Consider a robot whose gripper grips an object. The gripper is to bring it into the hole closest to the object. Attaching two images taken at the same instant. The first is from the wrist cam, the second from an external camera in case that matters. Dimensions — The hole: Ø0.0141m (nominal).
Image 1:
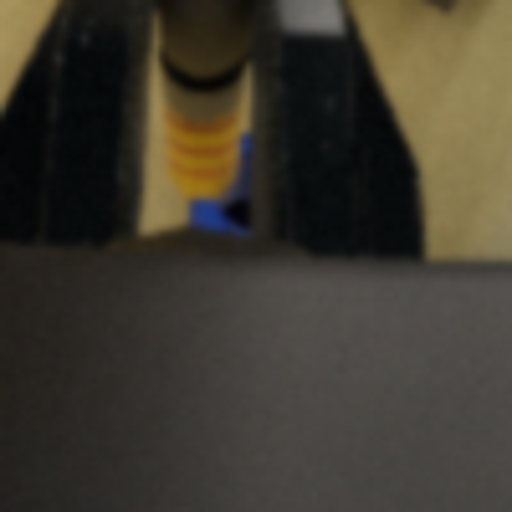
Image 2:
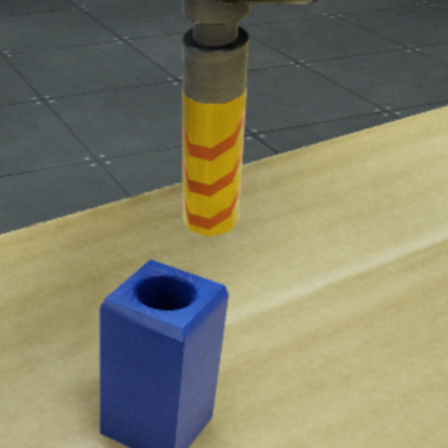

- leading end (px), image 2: x=210, y=220
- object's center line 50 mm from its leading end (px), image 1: x=204, y=19

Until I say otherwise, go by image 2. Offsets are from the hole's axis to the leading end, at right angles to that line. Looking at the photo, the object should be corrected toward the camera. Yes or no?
No
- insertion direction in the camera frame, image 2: [0.00, 0.77, 0.64]

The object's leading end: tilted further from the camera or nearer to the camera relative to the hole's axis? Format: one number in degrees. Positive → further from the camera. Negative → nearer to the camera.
8

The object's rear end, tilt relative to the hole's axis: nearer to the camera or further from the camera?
nearer
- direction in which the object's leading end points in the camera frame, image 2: [0.08, 0.68, 0.73]
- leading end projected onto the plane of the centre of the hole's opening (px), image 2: x=201, y=303
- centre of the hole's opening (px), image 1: x=254, y=191
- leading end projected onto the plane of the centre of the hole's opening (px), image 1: x=201, y=193
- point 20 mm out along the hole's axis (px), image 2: x=170, y=219

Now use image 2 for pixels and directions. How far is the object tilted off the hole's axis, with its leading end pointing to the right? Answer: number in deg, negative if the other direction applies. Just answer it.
4

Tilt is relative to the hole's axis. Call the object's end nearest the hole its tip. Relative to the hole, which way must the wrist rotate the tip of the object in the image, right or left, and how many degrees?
Left, 4 degrees
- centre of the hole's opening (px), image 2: x=165, y=291
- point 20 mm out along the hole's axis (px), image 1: x=260, y=168
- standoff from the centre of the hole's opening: 22.7 mm
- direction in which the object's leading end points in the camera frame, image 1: [-0.07, 0.49, 0.87]
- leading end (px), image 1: x=201, y=166
